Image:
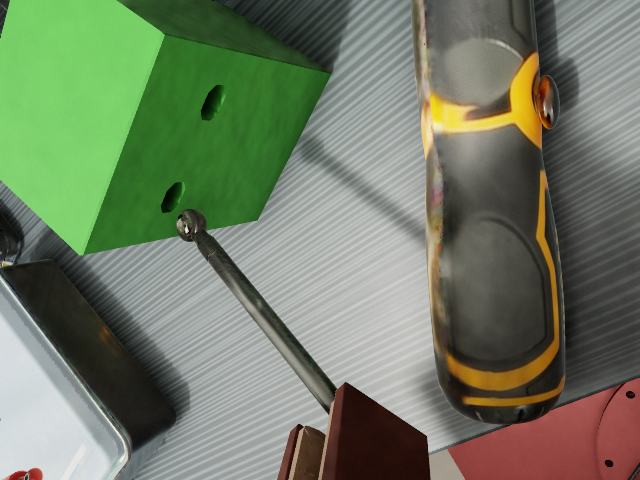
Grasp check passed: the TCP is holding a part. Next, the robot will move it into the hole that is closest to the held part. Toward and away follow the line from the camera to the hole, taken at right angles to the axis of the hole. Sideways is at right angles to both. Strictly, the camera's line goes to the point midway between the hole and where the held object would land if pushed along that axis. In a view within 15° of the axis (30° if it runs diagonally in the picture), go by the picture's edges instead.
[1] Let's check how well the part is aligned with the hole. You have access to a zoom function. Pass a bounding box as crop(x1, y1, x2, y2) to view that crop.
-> crop(100, 160, 260, 320)
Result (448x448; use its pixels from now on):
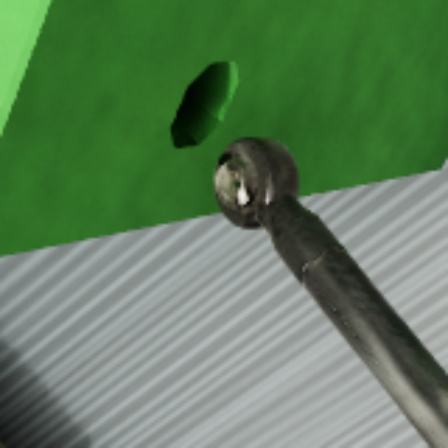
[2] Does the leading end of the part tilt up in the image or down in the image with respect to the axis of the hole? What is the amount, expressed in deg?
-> 10° up
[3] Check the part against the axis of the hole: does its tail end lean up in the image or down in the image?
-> down
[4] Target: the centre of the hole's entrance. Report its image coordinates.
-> (204, 105)
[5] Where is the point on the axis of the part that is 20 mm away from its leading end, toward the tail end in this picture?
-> (337, 286)
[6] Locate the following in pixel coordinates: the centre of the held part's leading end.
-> (231, 152)
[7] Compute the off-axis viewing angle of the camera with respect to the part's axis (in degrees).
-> 55
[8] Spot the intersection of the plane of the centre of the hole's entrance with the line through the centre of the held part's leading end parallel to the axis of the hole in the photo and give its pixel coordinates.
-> (192, 119)
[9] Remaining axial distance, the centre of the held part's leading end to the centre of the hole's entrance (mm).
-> 6.2 mm
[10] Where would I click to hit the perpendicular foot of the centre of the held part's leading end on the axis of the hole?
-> (244, 138)
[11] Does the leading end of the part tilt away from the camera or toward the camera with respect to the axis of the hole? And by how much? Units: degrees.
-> 5° away
